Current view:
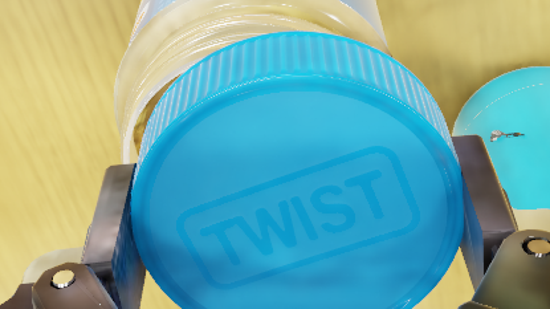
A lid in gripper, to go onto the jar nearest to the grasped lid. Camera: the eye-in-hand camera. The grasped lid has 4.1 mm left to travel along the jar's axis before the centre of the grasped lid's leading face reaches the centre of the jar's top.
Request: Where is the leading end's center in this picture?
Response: (294, 173)

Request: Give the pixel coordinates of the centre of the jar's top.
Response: (256, 166)

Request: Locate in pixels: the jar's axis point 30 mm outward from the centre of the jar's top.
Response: (256, 254)

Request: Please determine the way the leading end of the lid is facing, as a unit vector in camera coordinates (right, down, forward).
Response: [0.03, -0.50, 0.87]

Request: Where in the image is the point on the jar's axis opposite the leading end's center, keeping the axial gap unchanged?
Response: (256, 176)

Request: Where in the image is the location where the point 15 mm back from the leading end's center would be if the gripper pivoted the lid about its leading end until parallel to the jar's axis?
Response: (296, 216)

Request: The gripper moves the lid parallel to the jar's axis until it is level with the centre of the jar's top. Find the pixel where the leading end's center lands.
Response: (293, 163)

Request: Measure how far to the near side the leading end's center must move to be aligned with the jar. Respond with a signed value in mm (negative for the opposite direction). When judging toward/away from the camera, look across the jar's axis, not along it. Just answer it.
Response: -1

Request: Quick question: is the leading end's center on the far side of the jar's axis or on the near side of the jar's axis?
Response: Near side

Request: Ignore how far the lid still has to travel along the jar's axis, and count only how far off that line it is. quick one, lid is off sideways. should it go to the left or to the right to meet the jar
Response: to the left

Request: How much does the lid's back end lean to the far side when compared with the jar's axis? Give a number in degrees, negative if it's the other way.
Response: -4.3

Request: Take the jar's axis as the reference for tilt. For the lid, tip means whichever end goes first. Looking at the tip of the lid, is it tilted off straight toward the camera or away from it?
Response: Away

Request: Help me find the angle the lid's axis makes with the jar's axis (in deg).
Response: 4.3°
